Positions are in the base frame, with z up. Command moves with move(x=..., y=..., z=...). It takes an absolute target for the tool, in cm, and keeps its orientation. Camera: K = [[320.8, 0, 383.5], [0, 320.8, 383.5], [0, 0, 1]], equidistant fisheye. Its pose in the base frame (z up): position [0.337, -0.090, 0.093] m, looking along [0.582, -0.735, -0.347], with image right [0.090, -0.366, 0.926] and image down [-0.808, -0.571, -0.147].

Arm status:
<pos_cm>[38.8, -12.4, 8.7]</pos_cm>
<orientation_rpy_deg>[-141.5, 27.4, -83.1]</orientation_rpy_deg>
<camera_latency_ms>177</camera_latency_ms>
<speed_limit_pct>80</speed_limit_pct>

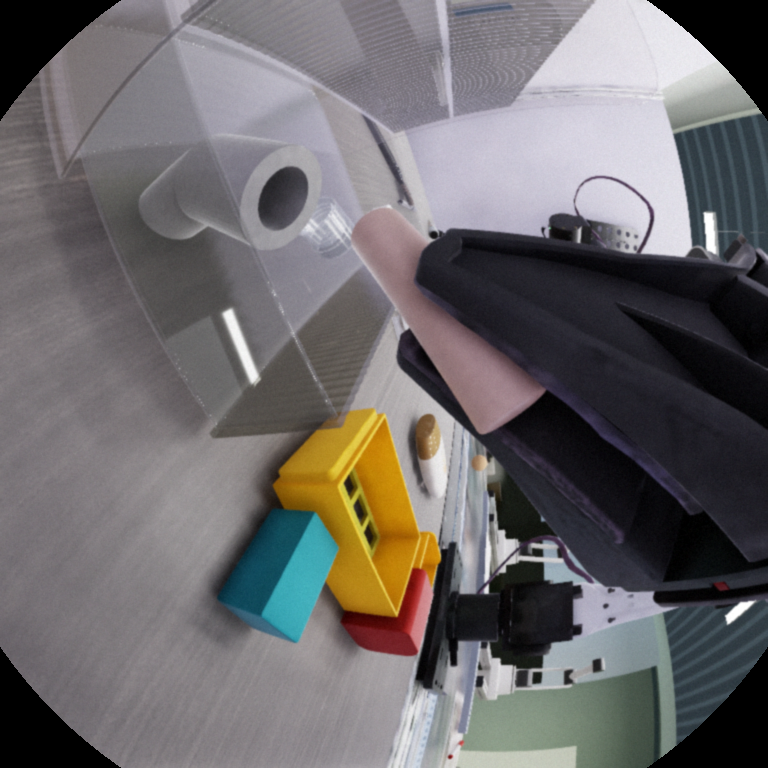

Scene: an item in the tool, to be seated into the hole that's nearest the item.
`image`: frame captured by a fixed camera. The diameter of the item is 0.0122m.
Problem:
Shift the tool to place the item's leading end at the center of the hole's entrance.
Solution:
move(x=40.0, y=-11.2, z=6.6)
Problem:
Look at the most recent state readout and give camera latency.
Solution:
177 ms
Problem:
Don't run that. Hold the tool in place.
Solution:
move(x=38.8, y=-12.4, z=8.7)
